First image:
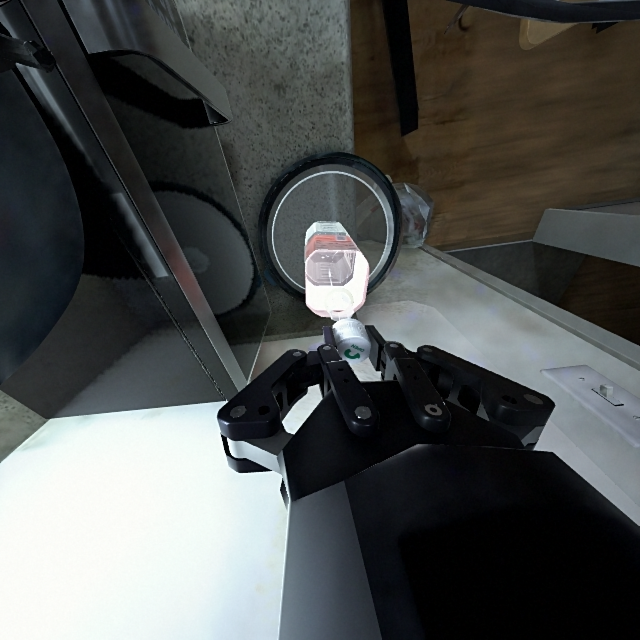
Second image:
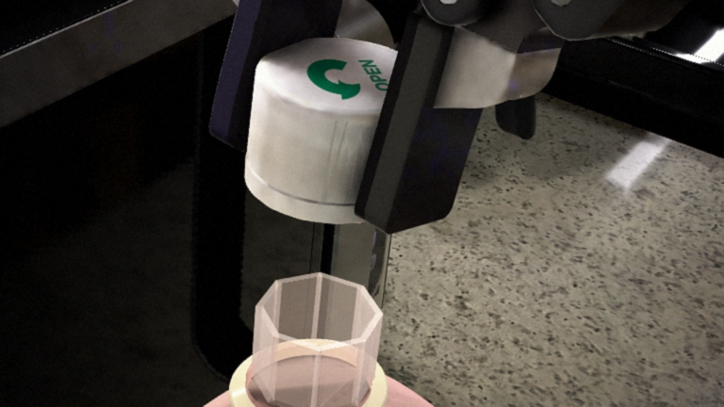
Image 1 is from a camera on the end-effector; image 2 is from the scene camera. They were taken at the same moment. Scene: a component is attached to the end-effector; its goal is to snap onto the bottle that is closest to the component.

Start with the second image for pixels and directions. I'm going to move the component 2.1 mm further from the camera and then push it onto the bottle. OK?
Yes. It's already straight, so go ahead.
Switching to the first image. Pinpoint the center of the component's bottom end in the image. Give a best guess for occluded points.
[346, 333]
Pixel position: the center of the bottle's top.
[341, 312]
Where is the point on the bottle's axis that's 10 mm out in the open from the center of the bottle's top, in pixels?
[342, 317]
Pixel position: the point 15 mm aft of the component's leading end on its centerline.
[349, 344]
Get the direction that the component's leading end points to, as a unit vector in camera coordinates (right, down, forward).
[-0.05, -0.56, 0.83]
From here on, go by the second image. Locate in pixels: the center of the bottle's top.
[319, 309]
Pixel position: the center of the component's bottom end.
[331, 180]
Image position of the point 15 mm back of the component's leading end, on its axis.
[338, 110]
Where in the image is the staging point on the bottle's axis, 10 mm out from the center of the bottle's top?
[323, 269]
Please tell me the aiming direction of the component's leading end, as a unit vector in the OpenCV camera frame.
[-0.11, 0.82, 0.56]
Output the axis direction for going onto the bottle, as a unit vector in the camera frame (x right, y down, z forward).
[-0.10, 0.84, 0.54]
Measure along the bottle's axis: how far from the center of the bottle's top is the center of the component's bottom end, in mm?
31.8 mm
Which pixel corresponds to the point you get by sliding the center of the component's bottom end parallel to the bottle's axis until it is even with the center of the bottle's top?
[317, 316]
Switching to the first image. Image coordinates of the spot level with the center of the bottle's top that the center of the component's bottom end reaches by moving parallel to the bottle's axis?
[342, 313]
